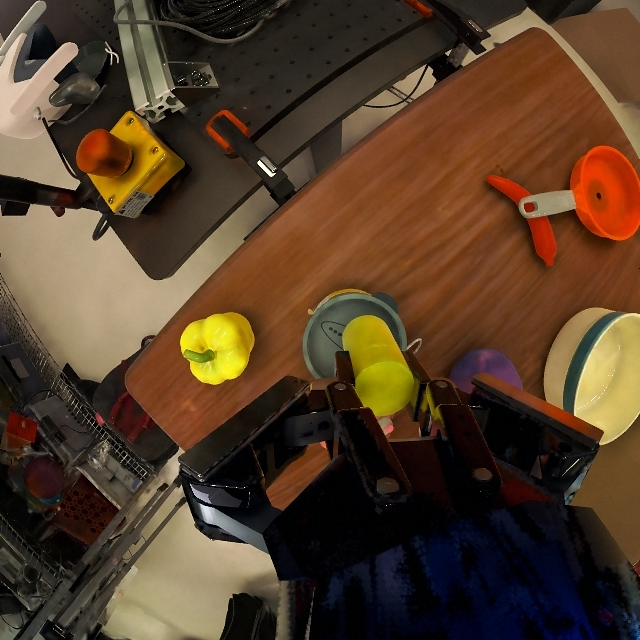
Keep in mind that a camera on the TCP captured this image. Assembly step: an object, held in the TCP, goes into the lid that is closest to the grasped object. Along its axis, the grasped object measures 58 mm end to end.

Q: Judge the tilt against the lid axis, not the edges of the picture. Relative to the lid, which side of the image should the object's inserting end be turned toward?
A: Right
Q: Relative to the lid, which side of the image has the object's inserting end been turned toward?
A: Left
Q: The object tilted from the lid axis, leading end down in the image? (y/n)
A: No
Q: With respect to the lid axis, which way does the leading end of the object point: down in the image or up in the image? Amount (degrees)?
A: Up, 11 degrees
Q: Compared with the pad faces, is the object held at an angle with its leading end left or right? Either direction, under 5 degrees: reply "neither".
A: neither
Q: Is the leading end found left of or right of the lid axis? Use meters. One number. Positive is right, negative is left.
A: 0.0064
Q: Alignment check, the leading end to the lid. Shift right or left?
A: Left
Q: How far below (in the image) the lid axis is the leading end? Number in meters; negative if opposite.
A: -0.0066
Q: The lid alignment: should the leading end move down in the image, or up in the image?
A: Down
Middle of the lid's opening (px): (355, 346)
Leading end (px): (366, 337)
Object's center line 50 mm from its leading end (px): (380, 381)
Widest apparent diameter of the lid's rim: 95 px
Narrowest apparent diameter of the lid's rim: 91 px
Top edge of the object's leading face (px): (367, 314)
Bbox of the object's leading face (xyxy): [342, 314, 390, 359]
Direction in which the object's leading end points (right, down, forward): [0.00, -0.36, 0.93]
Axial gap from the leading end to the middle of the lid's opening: 0.0035 m
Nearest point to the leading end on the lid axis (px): (355, 348)
